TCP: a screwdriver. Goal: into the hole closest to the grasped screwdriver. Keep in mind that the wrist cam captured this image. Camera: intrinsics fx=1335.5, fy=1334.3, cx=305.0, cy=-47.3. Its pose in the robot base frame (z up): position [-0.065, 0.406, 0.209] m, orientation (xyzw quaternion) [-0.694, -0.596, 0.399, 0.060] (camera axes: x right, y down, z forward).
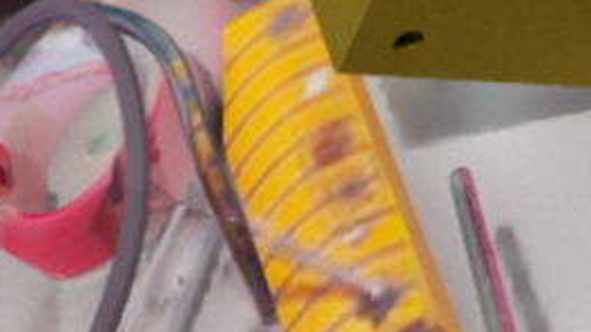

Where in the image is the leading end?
(459, 176)
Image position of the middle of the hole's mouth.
(408, 42)
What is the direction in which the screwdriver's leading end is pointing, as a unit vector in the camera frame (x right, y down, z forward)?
[-0.09, -0.47, 0.88]
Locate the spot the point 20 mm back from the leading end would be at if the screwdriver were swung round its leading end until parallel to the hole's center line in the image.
(502, 282)
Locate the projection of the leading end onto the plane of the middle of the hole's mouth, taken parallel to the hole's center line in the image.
(416, 72)
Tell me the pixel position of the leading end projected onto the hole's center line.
(451, 146)
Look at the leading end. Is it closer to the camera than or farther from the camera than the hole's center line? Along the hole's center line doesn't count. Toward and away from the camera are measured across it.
farther
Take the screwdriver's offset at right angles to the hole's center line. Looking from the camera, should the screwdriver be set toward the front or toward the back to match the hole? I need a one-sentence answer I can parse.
It should be set toward the front.
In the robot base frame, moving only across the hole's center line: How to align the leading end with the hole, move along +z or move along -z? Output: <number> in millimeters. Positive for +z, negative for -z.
8
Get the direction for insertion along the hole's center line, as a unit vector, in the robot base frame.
[-0.95, -0.30, 0.00]
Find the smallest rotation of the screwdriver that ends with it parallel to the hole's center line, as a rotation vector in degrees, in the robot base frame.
[-5, 16, 0]
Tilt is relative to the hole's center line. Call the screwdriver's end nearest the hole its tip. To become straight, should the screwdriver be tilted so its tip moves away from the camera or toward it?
It should be tilted so its tip moves toward the camera.
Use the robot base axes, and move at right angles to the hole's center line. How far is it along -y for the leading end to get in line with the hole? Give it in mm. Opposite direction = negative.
-2
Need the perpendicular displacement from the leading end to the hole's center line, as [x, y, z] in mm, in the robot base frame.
[-0.7, 2.2, 7.7]
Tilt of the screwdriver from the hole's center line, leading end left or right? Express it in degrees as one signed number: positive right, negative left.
3
